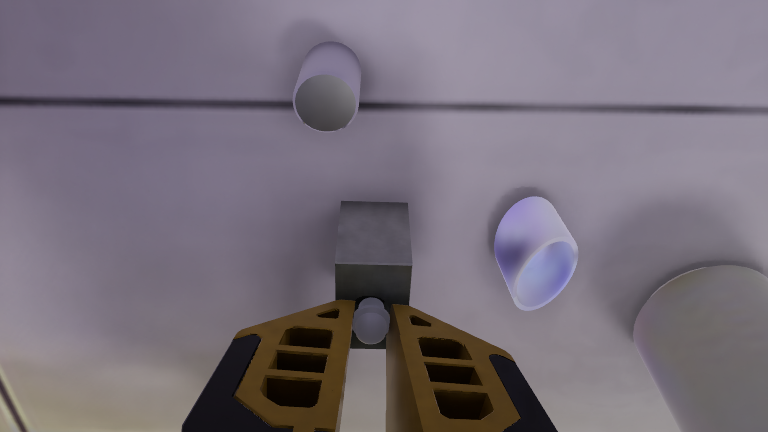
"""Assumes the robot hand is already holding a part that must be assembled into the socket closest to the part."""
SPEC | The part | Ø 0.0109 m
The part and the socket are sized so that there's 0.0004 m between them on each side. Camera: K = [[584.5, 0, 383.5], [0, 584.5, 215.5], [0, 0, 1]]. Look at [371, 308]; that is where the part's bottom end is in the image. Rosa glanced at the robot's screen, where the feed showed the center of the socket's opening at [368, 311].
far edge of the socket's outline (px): [368, 326]
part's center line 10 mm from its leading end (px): [370, 329]
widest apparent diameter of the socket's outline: 41 px
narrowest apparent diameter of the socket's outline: 30 px
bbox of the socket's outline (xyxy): [348, 295, 389, 325]
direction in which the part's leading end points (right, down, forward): [-0.01, -0.45, 0.89]
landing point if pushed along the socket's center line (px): [371, 306]
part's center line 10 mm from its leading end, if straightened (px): [371, 333]

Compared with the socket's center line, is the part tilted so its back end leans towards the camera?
yes

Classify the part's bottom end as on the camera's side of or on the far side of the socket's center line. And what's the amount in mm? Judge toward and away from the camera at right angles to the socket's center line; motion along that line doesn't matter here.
camera's side, 1.7 mm

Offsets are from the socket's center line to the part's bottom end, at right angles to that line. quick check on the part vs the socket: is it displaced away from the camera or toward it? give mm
toward the camera, 1.7 mm
